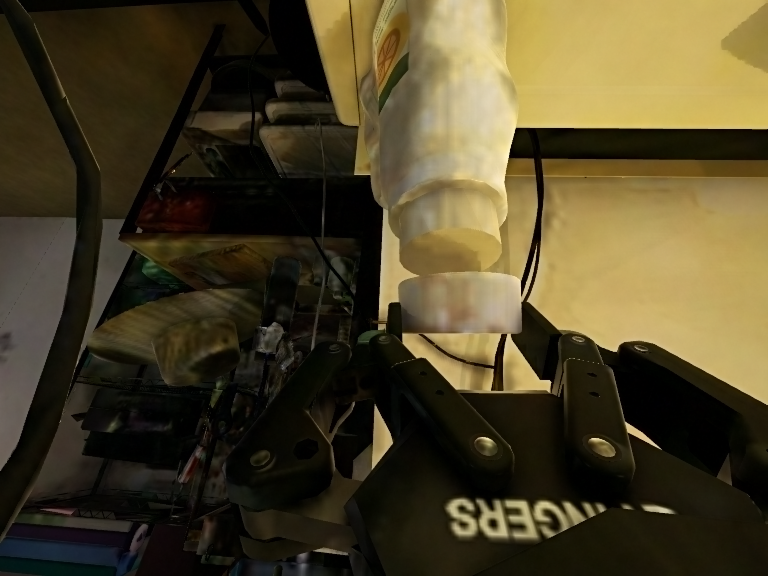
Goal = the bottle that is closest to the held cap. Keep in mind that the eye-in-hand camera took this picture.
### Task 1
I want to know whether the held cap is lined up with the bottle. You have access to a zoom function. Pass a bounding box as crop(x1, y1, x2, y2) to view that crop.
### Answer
crop(350, 180, 550, 380)
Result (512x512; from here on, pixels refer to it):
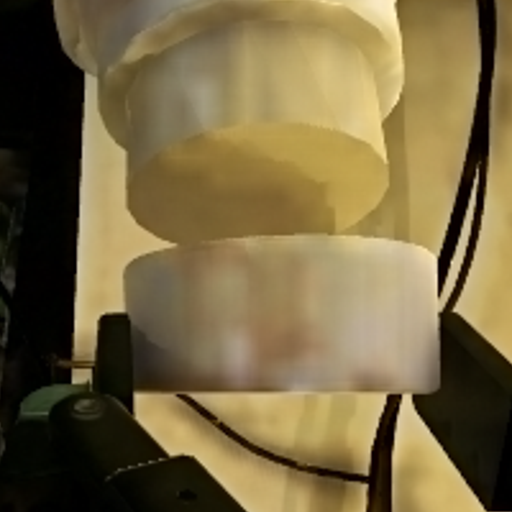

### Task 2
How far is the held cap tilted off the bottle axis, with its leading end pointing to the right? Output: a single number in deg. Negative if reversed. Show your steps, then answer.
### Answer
Leading end at (272, 263)
20 mm back along its center line: (276, 360)
If it were straight, that would be at (280, 355)
The difference has a component of 4.9 px to the left
At about 5.15 px/mm, that's 4.9 / 5.15 = 1.0 mm
Its back end leans asin(1.0 / 20) = 3° that way, so its leading end points to the right
So: 3

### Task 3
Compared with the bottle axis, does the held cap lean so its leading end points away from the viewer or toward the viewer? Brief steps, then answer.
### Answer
If it were straight, the held cap would be seen about 65° from end-on
It's seen about 81° from end-on
Its back end leans 81 - 65 = 16° away from the viewer, so its leading end points toward the viewer
So: Toward

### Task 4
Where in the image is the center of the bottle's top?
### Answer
(253, 197)

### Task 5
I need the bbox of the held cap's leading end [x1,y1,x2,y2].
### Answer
[124, 232, 434, 284]

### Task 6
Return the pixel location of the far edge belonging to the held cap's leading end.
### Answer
(275, 283)

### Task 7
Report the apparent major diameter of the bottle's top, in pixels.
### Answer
263

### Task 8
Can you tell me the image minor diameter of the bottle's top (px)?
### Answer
127

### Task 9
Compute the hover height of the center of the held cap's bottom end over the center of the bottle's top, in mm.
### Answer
16.0

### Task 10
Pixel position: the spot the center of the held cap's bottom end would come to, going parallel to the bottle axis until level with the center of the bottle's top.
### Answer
(267, 195)
